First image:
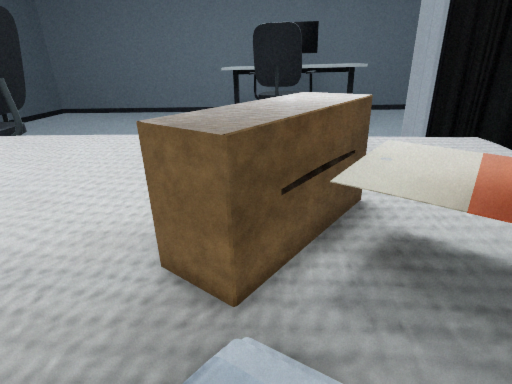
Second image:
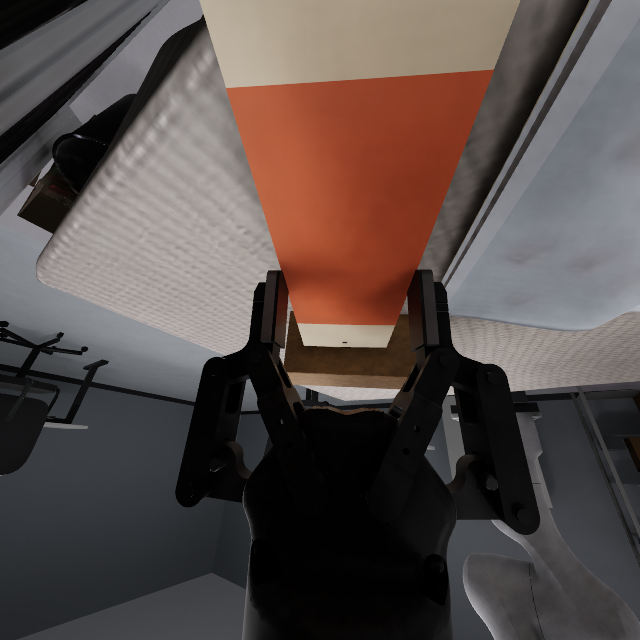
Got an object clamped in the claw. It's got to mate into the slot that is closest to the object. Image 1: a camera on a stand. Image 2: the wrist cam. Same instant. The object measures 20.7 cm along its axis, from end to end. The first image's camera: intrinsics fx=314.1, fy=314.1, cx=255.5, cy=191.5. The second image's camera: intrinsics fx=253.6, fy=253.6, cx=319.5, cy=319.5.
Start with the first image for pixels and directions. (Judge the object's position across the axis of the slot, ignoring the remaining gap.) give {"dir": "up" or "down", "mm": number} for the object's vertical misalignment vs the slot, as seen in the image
{"dir": "up", "mm": 7}

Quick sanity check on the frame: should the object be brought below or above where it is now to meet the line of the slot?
Below

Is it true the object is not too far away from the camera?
Yes

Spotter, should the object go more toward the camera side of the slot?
No

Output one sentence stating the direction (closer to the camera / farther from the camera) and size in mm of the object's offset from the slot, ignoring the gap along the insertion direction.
The object is 2 mm closer to the camera.

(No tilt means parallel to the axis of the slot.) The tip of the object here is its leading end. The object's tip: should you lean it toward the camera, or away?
away
